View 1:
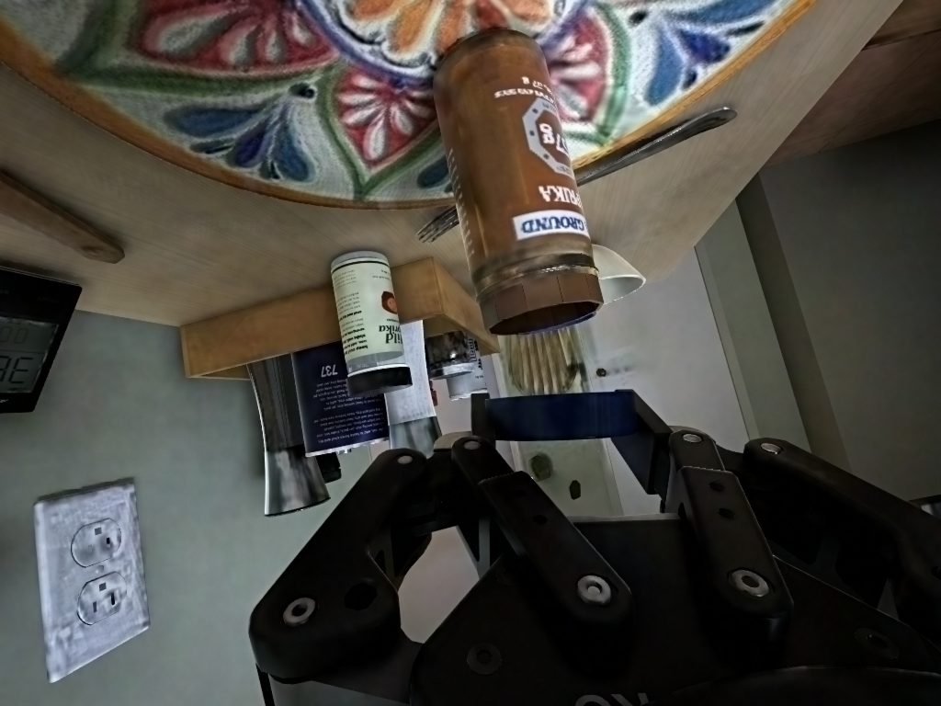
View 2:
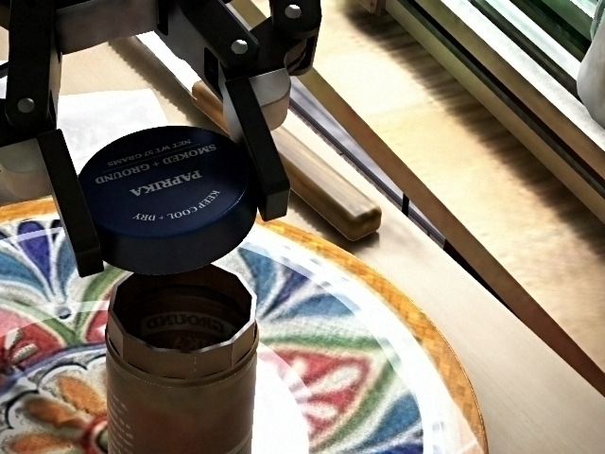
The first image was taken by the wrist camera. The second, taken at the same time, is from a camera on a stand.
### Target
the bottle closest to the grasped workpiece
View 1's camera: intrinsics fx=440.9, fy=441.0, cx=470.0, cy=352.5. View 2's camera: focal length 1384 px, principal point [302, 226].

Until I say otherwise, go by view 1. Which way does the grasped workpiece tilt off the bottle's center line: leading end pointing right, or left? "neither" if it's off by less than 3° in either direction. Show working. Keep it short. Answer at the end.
Leading end at [557, 396]
10 mm back along its center line: [559, 425]
If it were straight, that would be at [564, 424]
The difference has a component of 4.4 px left
At about 2.93 px/mm, that's 4.4 / 2.93 = 1.5 mm
Its tail end leans asin(1.5 / 10) = 9° that way, so its leading end points right
Answer: Right
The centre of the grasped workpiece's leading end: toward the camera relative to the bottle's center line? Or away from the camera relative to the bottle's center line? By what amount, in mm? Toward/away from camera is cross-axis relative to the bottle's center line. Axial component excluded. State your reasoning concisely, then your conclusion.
View 1: leading end at [557, 396], bottle at [543, 320]
View 2: leading end at [169, 214], bottle at [183, 302]
Let g be the gap along the axis, d the offset away from view 1's camera, and s the offset to the right in view 1
s ≈ -1.1 mm
In view 1 it looks 26.8 mm out along the axis: 0.99 g + 0.17 d = 26.8
In view 2 it looks 25.3 mm out along the axis: 0.75 g - 0.58 d + 0.33 s = 25.3
Solving: g = 28.4 mm, d = -7.6 mm
Answer: Toward, 7.6 mm
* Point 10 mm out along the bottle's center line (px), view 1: [549, 346]
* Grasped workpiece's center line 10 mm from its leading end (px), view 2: [165, 187]
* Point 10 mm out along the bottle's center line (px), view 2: [183, 277]
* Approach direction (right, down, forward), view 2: [-0.08, 0.78, 0.62]
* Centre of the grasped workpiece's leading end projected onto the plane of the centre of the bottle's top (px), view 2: [168, 288]
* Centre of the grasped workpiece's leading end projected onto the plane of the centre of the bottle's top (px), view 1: [539, 317]
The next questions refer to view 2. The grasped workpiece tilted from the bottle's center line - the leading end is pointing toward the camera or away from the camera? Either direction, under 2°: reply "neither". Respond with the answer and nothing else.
Away
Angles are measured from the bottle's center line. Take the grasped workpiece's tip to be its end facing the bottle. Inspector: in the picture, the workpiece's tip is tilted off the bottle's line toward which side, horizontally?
Right
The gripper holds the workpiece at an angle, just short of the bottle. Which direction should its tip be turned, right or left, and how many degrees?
Left, 8 degrees
